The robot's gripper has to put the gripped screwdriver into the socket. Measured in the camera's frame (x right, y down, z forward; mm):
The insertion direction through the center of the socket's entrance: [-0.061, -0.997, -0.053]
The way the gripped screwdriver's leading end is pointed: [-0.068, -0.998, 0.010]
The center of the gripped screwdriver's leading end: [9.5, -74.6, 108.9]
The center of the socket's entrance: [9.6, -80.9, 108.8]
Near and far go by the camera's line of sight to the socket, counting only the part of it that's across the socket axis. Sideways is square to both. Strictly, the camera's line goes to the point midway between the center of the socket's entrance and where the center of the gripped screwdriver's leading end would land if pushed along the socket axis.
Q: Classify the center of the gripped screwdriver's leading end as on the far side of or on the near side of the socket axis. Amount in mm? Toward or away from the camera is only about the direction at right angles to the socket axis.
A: 0 mm

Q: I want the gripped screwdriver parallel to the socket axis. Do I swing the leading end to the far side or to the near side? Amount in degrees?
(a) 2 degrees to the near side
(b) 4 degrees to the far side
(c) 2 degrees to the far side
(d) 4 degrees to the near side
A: d

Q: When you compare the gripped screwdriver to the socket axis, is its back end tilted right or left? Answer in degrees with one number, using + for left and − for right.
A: -1

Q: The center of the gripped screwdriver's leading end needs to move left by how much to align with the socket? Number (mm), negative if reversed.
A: 0
